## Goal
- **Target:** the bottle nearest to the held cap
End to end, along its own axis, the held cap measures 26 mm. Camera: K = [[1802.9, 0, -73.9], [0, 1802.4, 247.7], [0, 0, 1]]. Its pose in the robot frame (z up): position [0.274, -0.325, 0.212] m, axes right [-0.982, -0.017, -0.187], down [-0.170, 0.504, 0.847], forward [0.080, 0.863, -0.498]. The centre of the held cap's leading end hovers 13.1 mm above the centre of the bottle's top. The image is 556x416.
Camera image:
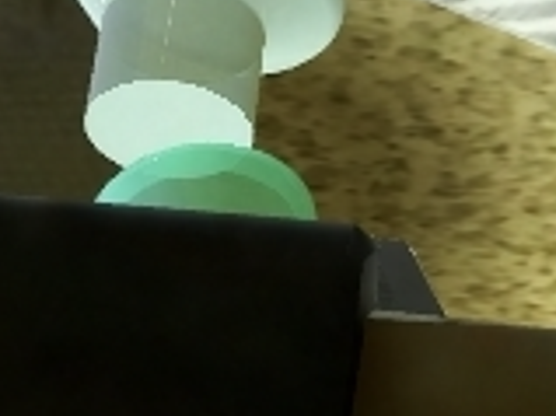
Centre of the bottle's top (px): [167, 131]
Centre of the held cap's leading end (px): [200, 227]
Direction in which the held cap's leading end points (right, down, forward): [0.03, -0.69, 0.73]
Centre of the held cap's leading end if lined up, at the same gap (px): [152, 237]
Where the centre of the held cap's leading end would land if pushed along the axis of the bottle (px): [214, 120]
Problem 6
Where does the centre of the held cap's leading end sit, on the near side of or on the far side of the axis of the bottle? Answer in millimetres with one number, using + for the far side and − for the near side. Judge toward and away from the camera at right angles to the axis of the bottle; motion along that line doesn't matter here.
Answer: -3.1
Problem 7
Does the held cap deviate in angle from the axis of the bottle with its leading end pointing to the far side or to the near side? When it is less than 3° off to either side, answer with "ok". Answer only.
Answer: Far side
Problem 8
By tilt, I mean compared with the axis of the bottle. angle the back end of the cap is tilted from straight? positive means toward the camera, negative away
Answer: +16°
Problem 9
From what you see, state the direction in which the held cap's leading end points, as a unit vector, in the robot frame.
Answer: [0.15, 0.28, -0.95]
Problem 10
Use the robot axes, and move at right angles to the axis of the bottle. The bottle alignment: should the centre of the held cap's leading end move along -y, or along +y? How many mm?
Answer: 3.4 mm +y
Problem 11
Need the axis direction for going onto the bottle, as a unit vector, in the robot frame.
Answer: [0.00, 0.00, -1.00]
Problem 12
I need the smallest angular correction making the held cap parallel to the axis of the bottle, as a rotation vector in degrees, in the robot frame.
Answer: [-16, 9, 0]
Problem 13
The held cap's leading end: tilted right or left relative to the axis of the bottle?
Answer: Left
